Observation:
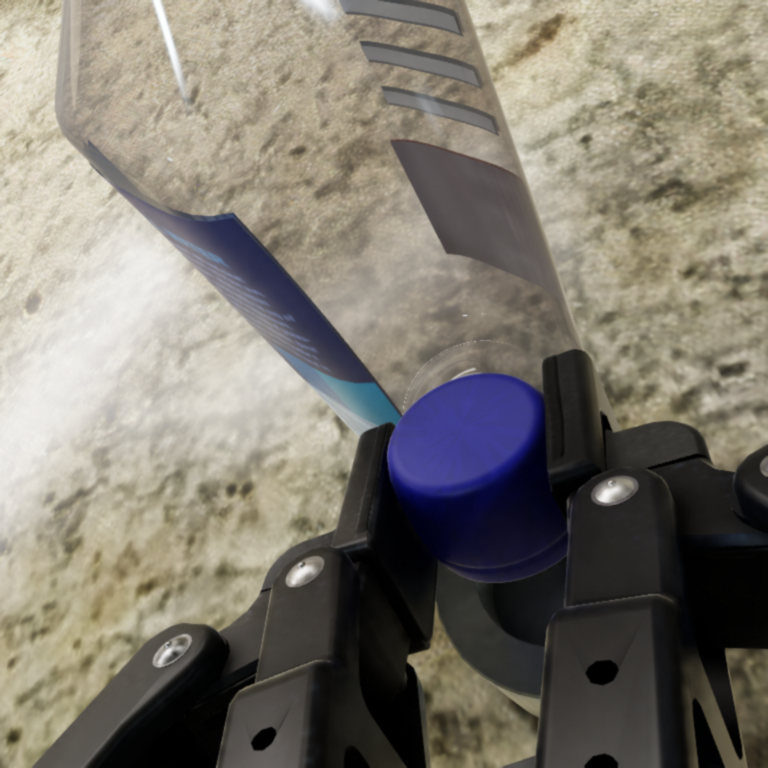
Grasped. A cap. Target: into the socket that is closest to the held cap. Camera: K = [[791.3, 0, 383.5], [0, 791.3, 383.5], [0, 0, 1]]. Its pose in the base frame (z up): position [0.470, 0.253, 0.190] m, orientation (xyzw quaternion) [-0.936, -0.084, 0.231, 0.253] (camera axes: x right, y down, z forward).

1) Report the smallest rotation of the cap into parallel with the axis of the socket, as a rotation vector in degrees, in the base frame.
[14, 6, 0]

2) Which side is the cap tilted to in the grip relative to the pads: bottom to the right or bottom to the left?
left

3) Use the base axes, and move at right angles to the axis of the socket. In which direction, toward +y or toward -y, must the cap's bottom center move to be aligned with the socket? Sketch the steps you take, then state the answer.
Move to the right ≈ -0.6 mm, along [0.95, 0.30, 0.00]
Move toward the bottom of the picture ≈ -1.6 mm, along [0.30, -0.95, 0.00]
y: -0.6 × 0.3 + -1.6 × -0.95 = 1.3 mm
Final answer: +y

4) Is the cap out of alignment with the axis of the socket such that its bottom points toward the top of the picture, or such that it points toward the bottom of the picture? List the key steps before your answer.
Bottom at [511, 512]
20 mm back along its center line: [472, 435]
If it were straight, that would be at [476, 462]
The difference has a component of 30.1 px toward the top of the picture
At about 5.61 px/mm, that's 30.1 / 5.61 = 5.4 mm
Its back end leans asin(5.4 / 20) = 16° that way, so its bottom points toward the bottom of the picture
Final answer: down

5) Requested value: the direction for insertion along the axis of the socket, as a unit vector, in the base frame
[0.00, 0.00, -1.00]

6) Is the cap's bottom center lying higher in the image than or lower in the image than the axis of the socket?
lower

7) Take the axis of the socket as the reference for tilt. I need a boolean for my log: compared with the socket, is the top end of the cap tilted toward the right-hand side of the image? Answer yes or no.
no

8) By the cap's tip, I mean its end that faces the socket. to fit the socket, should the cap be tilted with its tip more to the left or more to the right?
left

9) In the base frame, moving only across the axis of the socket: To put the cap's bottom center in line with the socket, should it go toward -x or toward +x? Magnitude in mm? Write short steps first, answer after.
Move to the right ≈ -0.6 mm, along [0.95, 0.30, 0.00]
Move toward the bottom of the picture ≈ -1.6 mm, along [0.30, -0.95, 0.00]
x: -0.6 × 0.95 + -1.6 × 0.3 = -1.0 mm
Final answer: 1.0 mm -x
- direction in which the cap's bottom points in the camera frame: [0.41, 0.71, 0.58]
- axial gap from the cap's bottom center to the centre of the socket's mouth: 32.5 mm
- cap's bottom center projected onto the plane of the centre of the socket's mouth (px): [553, 574]
